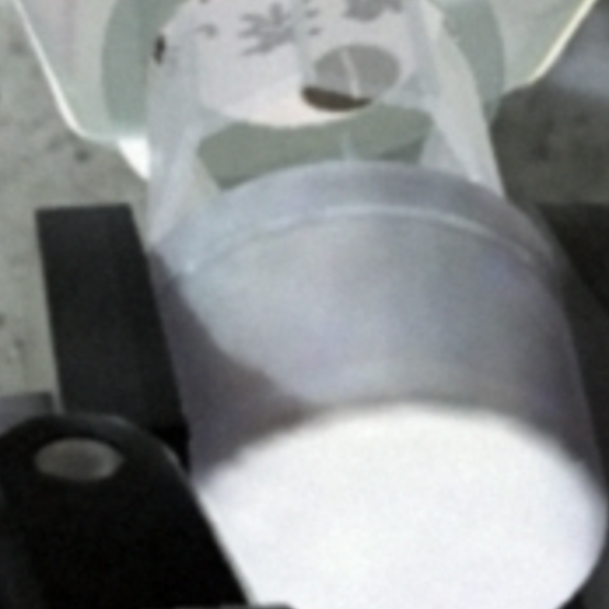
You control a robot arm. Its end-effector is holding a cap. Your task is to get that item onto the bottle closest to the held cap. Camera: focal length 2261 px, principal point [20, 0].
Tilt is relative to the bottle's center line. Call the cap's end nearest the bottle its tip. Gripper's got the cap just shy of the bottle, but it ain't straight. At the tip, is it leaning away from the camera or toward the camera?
Toward
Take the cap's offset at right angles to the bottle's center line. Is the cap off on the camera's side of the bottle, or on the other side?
the other side
